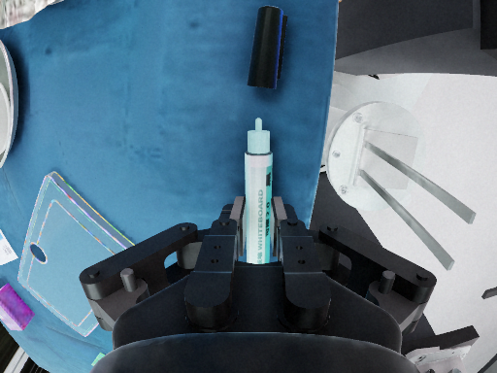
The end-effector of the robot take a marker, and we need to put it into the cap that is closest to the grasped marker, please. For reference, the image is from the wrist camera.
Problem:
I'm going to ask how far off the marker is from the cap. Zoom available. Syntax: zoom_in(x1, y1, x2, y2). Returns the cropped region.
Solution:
zoom_in(190, 50, 330, 190)
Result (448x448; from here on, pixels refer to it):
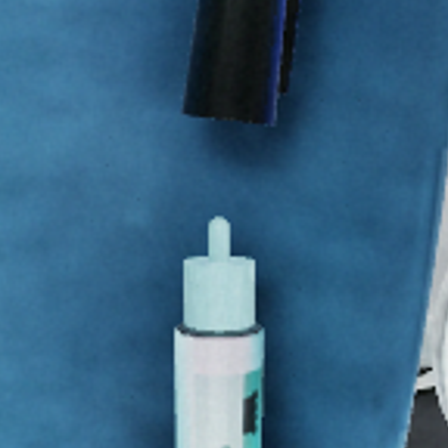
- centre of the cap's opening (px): (227, 120)
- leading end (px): (218, 217)
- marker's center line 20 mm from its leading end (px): (219, 327)
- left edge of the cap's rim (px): (187, 115)
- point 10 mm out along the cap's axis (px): (221, 175)
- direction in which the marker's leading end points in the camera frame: [-0.01, -0.93, -0.36]
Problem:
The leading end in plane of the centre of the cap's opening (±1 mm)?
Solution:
no
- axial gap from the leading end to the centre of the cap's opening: 17.2 mm
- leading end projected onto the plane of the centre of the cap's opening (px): (230, 120)
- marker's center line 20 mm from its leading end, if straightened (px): (205, 326)
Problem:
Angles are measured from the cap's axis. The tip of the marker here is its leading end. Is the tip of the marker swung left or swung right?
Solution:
It's swung left.
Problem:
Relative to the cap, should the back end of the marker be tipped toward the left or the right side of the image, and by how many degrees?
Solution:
Toward the left side, 7 degrees
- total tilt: 7 degrees
